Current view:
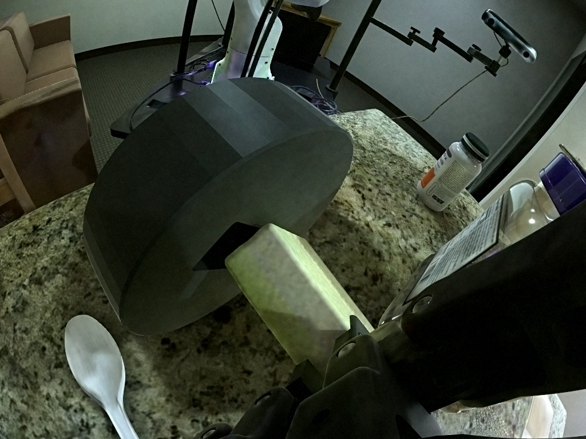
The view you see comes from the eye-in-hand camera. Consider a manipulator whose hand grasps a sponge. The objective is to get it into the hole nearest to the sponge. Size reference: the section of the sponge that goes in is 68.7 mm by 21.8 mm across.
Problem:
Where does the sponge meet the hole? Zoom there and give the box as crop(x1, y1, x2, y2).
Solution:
crop(150, 110, 460, 420)
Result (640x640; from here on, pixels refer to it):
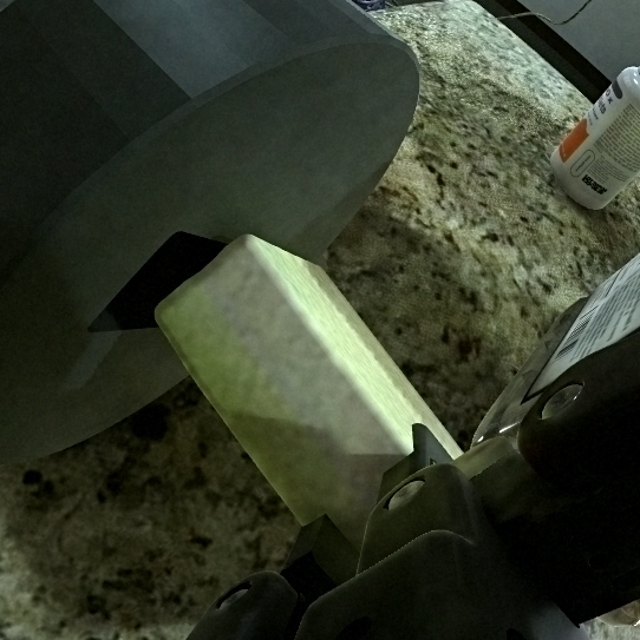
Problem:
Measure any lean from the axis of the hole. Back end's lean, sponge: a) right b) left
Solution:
b
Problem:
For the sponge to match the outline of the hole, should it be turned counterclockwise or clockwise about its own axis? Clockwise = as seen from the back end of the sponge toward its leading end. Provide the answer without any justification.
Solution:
Counterclockwise
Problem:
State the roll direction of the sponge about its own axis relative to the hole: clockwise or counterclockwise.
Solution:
Clockwise
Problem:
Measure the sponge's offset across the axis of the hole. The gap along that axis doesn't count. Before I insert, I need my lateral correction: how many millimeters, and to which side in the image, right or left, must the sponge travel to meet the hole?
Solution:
7.4 mm, left
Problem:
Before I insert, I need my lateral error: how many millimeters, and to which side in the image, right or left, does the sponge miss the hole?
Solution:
7.4 mm, right
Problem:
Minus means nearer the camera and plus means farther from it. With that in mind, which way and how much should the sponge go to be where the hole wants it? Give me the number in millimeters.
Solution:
-7.5 mm
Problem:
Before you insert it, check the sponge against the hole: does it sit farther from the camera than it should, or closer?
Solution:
Farther
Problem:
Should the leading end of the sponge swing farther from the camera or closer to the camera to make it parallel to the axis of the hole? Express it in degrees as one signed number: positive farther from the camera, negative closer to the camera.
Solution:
1
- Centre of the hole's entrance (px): (213, 288)
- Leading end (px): (253, 280)
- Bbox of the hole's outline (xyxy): [81, 229, 292, 333]
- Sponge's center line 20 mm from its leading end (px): (307, 354)
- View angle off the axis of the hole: 74°
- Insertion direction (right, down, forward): [-0.67, -0.70, 0.25]
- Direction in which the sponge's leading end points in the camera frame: [-0.59, -0.77, 0.25]
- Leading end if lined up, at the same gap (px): (221, 297)
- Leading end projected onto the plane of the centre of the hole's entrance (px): (245, 272)
